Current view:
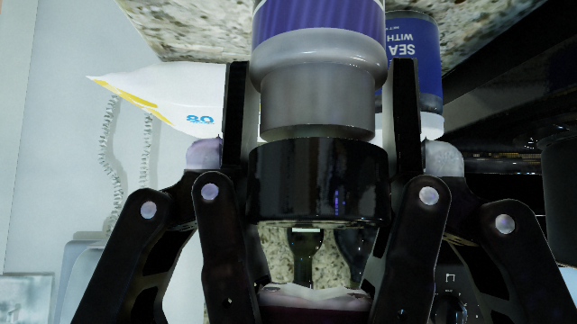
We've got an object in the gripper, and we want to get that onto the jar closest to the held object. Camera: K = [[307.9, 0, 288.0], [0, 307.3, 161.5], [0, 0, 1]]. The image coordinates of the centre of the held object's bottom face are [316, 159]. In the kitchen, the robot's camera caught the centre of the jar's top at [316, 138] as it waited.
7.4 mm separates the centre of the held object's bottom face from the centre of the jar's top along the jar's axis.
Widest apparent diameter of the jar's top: 116 px
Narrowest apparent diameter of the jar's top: 24 px
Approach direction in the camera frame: [0.02, -0.99, 0.13]
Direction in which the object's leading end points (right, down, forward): [0.02, -0.97, 0.25]
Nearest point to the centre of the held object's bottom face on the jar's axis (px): [316, 160]
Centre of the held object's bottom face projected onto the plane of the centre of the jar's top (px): [316, 137]
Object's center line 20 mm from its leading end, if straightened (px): [316, 220]

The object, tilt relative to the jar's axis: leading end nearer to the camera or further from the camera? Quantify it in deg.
Further, 7 deg

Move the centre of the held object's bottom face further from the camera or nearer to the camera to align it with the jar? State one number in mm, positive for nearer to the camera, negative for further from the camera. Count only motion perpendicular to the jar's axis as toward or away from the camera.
-2.3
